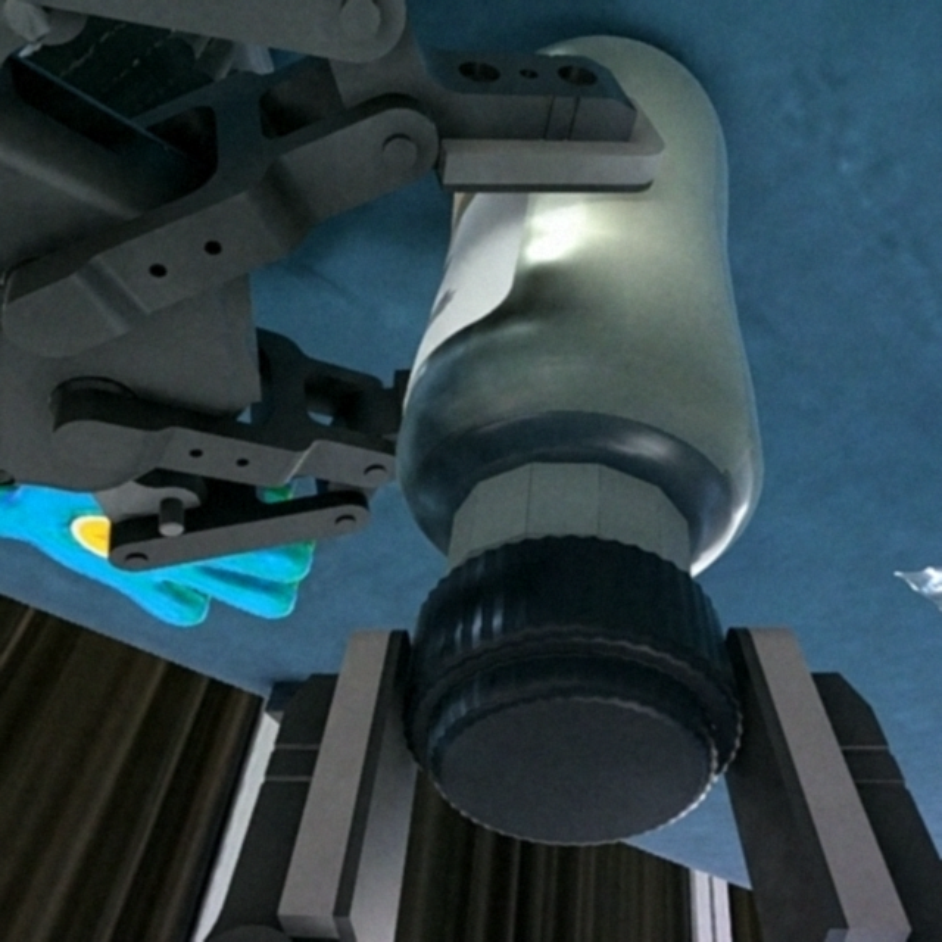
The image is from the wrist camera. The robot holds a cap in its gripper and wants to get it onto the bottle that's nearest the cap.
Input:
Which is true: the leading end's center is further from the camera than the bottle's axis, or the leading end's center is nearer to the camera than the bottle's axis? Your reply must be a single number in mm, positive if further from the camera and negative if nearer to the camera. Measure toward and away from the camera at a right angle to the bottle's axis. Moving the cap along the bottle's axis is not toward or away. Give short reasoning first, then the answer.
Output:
Leading end at (564, 643), bottle at (566, 604)
Gap along the axis ≈ 7.2 mm
Pushed straight on, it lands at (566, 598)
Its miss has a component of 5.8 px nearer to the camera
Scale that way ≈ 3.6 px/mm
Offset = 5.8 / 3.6 = 1.6 mm
So: -1.6
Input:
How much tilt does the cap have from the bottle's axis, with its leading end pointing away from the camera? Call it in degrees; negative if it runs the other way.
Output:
12
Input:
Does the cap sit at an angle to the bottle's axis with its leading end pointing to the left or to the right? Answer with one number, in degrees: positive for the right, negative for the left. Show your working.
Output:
Leading end at (564, 643)
20 mm back along its center line: (572, 777)
If it were straight, that would be at (557, 792)
The difference has a component of 14.4 px to the right
At about 8.48 px/mm, that's 14.4 / 8.48 = 1.7 mm
Its rear end leans asin(1.7 / 20) = 5° that way, so its leading end points to the left
So: -5
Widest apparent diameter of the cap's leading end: 306 px
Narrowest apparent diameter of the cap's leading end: 202 px
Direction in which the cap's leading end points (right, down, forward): [0.05, -0.61, 0.79]
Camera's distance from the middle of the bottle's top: 11.5 cm
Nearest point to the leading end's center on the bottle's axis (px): (564, 649)
